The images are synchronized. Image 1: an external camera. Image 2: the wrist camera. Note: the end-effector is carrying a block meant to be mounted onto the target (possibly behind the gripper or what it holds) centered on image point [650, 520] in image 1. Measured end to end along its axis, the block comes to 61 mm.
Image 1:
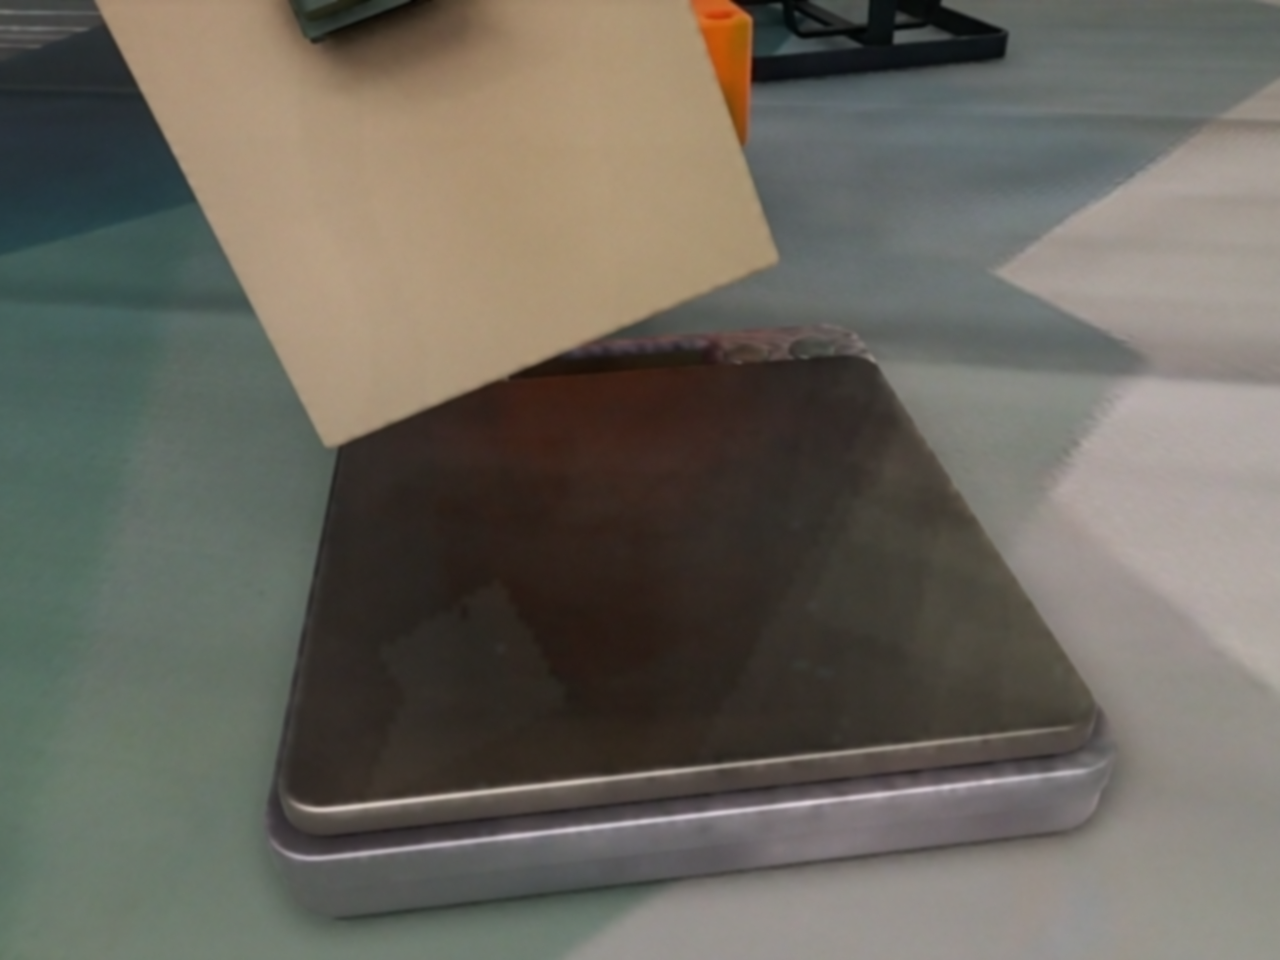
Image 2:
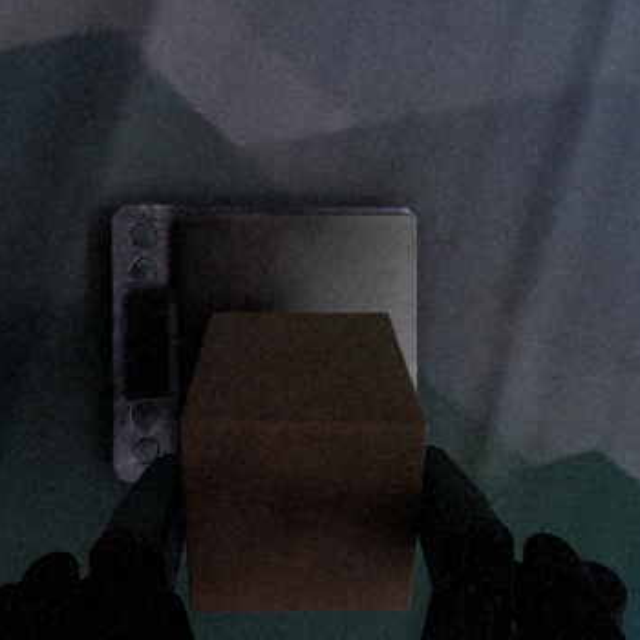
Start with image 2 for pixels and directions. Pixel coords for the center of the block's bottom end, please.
(299, 389)
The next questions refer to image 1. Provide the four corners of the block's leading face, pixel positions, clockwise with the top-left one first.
(384, 349), (708, 215), (783, 263), (326, 452)
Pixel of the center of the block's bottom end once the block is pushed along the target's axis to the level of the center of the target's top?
(562, 487)
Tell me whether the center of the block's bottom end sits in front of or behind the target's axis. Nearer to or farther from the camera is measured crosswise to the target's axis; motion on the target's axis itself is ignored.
Behind
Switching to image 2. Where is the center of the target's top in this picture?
(306, 336)
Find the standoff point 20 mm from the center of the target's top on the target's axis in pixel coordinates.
(321, 345)
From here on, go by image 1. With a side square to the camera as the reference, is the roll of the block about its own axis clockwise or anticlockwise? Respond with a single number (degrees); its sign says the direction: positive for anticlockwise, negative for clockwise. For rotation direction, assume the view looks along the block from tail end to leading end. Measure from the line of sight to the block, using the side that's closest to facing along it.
-3
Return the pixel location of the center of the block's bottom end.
(548, 314)
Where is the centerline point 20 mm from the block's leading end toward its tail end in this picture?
(492, 183)
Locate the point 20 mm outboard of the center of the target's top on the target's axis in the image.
(647, 408)
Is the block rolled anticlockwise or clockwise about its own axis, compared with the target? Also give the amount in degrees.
2° anticlockwise
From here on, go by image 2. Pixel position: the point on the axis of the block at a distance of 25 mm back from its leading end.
(301, 435)
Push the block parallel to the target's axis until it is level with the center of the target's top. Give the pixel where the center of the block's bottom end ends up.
(278, 370)
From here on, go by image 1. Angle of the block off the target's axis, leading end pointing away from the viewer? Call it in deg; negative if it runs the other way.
-14
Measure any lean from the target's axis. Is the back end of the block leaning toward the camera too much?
No
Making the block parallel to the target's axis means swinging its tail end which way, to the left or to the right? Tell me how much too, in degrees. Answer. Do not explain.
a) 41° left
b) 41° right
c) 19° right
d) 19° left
c
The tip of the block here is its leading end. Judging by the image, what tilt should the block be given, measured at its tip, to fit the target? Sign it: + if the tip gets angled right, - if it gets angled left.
-19°
